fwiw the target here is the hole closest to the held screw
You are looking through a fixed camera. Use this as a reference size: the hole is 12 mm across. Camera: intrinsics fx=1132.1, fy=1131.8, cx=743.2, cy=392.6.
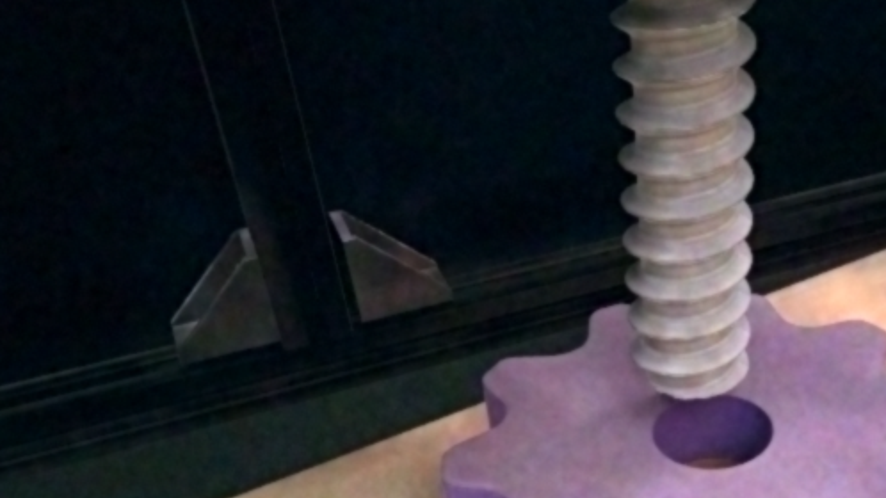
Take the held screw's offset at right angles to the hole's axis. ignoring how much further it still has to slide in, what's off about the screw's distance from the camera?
it's too far
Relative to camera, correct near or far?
Near
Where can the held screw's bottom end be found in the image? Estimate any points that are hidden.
(694, 369)
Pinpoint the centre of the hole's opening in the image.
(712, 429)
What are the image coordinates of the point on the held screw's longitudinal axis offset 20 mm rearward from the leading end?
(691, 183)
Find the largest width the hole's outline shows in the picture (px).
120 px
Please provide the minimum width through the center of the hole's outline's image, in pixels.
75 px
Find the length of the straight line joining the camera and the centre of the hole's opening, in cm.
11.3 cm
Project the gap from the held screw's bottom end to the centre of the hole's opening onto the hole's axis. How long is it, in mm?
5.8 mm
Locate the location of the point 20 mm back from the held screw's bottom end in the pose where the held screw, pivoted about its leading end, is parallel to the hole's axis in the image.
(688, 183)
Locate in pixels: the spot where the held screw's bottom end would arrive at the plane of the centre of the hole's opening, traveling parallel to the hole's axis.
(696, 415)
